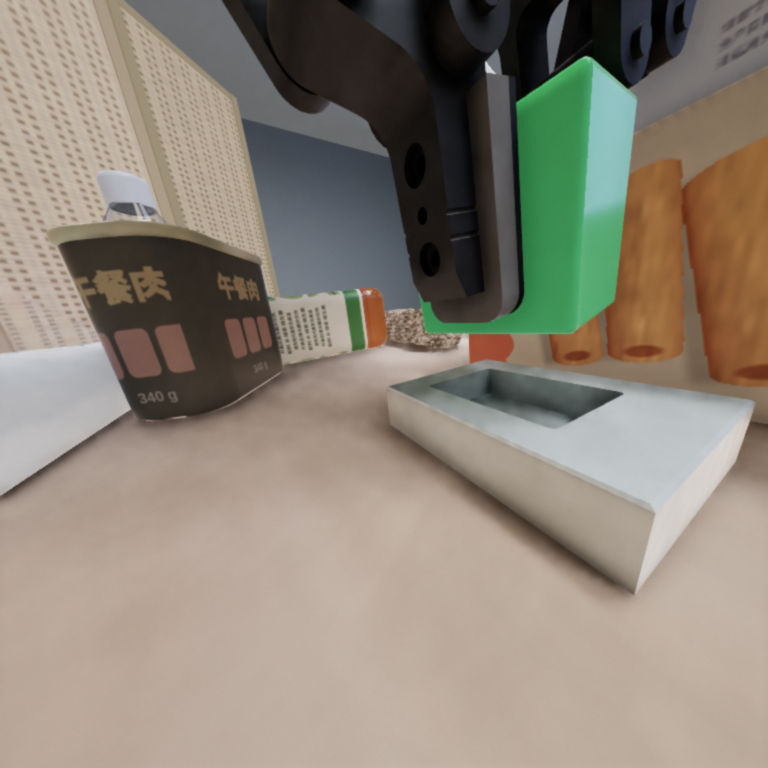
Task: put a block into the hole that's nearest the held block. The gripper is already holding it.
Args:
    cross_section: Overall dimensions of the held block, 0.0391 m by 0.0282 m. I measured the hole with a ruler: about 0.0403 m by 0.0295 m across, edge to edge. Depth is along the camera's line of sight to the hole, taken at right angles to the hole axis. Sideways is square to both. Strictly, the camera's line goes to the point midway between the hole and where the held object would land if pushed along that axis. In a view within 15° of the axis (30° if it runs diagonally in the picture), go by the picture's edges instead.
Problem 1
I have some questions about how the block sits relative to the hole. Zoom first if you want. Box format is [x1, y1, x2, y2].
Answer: [380, 190, 760, 570]
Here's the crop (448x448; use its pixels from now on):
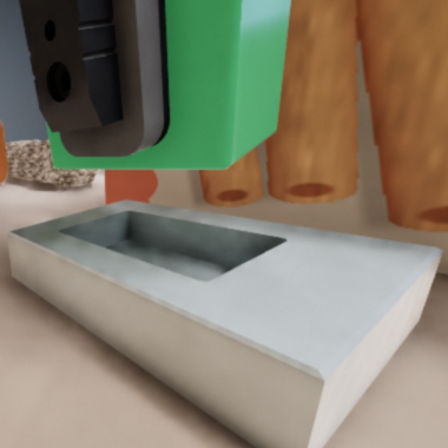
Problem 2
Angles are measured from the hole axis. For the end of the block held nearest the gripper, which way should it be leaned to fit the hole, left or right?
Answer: right
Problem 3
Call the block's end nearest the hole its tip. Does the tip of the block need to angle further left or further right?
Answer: Further left
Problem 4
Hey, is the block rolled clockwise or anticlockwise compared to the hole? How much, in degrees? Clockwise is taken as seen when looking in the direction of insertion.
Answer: anticlockwise, 10°
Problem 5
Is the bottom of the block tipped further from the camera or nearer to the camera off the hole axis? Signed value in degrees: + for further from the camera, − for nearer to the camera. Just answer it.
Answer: 6
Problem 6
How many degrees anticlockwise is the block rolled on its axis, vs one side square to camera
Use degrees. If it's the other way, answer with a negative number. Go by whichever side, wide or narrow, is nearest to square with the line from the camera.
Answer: -27
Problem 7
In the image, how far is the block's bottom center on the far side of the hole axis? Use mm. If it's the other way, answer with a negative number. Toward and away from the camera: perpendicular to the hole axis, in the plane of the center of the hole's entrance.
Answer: 3
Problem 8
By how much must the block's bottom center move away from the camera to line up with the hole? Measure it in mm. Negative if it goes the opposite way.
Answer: -3
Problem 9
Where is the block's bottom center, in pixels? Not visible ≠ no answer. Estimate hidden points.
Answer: (152, 154)
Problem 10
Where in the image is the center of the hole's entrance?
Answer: (155, 234)
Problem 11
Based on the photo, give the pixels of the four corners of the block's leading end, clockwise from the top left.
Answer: (51, 170), (112, 145), (277, 134), (230, 172)
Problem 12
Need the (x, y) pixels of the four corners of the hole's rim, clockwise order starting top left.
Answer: (56, 230), (128, 209), (289, 239), (207, 283)
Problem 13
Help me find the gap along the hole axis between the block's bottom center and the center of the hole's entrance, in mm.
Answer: 19 mm
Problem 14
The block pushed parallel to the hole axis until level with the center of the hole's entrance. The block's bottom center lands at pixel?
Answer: (149, 230)
